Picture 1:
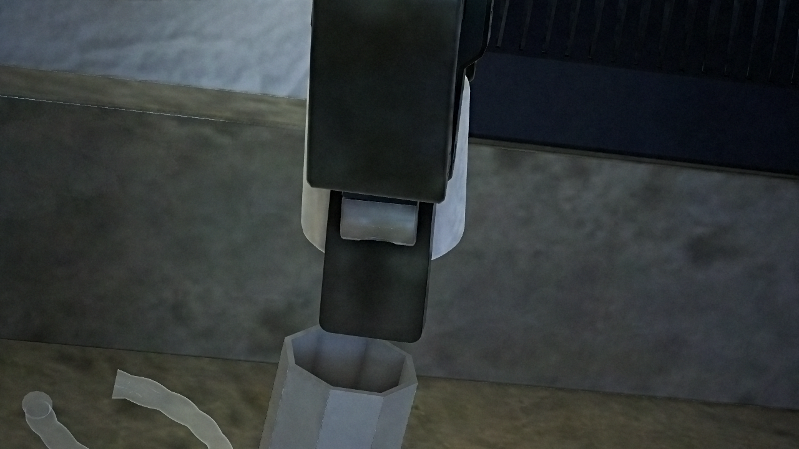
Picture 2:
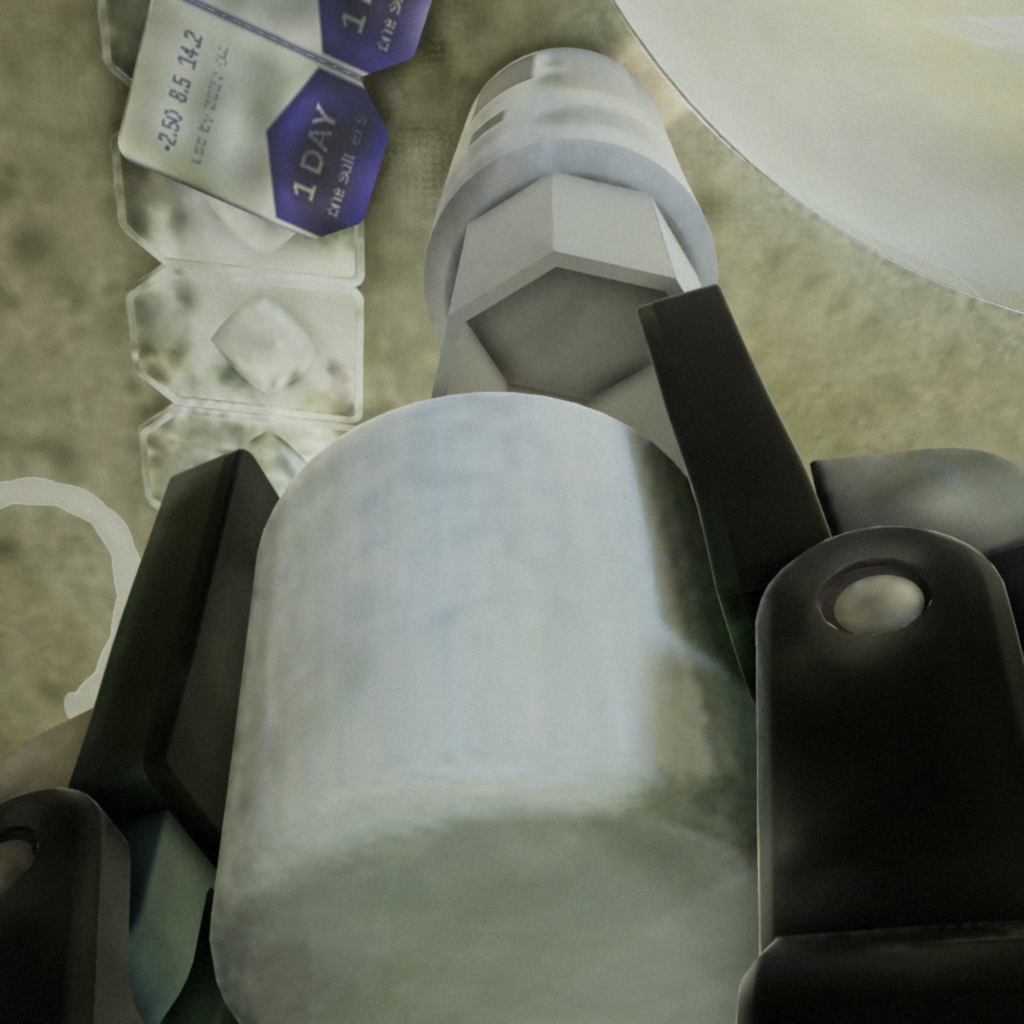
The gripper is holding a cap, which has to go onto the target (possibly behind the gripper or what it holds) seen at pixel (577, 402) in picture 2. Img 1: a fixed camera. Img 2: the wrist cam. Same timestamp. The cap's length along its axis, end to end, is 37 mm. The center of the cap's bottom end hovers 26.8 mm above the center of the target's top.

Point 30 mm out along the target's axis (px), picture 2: (586, 557)
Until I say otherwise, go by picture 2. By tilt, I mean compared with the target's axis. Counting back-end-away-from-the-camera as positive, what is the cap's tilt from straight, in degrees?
8.9 degrees
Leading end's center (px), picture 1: (382, 233)
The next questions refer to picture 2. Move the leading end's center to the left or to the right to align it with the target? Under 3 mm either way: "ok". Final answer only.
Right
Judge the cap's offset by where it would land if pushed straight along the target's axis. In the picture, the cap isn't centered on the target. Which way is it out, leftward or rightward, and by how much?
Leftward, 7.7 mm
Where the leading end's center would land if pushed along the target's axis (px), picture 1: (355, 342)
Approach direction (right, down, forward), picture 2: [0.02, -0.47, 0.88]
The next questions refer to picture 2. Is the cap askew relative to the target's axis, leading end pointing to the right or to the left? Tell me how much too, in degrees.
4.4 deg left
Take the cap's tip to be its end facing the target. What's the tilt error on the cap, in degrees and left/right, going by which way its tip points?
4.4° left
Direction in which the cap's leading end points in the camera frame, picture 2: [-0.05, -0.60, 0.80]
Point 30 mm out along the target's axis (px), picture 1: (381, 236)
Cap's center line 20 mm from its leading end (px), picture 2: (497, 758)
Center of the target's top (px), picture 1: (350, 359)
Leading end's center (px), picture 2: (486, 566)
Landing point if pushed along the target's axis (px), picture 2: (498, 427)
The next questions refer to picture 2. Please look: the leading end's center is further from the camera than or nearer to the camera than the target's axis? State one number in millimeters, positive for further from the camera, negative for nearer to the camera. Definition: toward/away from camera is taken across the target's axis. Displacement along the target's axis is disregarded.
2.8
